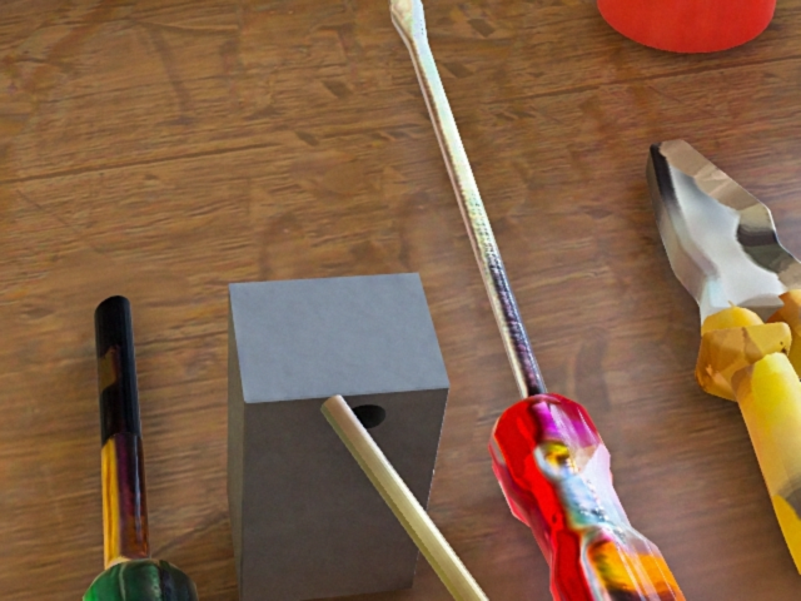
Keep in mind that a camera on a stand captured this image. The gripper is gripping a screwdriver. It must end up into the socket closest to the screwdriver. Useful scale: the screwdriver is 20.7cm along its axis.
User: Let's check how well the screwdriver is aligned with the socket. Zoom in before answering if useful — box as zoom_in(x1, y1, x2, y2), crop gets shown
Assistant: zoom_in(210, 320, 410, 520)
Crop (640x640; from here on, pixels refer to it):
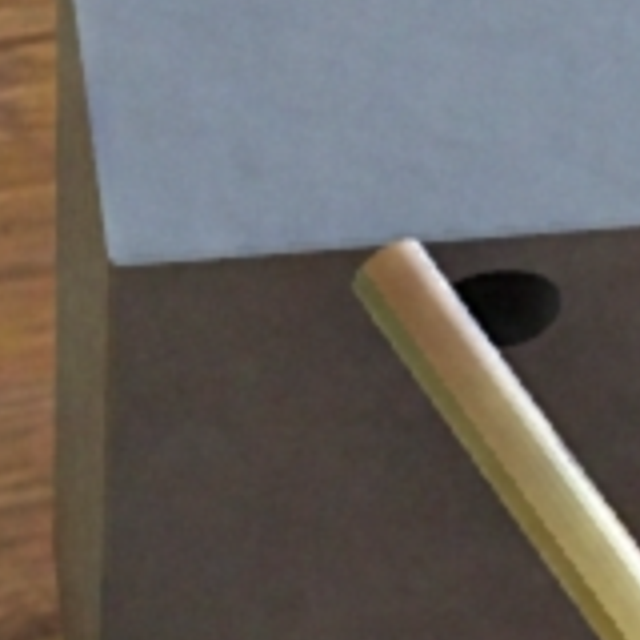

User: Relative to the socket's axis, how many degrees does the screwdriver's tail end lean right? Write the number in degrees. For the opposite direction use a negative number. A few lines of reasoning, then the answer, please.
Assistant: Leading end at [384, 262]
20 mm back along its center line: [562, 541]
If it were straight, that would be at [438, 547]
The difference has a component of 122.7 px right
At about 18.56 px/mm, that's 122.7 / 18.56 = 6.6 mm
Its tail end leans asin(6.6 / 20) = 19° that way, so its leading end points left
Answer: 19

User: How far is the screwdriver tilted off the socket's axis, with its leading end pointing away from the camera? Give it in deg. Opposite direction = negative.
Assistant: -12

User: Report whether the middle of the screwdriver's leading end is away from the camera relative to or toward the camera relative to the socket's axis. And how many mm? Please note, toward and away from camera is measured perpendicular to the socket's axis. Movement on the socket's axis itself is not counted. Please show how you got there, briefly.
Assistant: Leading end at [384, 262], socket at [495, 310]
Gap along the axis ≈ 3.1 mm
Pushed straight in, it lands at [376, 220]
Its miss has a component of 112.2 px toward the camera
Scale that way ≈ 11.05 px/mm
Offset = 112.2 / 11.05 = 10.2 mm
Answer: 10.2 mm toward

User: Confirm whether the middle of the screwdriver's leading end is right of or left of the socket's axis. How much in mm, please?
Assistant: 5.8 mm left

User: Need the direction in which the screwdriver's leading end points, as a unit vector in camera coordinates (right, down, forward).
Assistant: [-0.51, -0.72, 0.47]
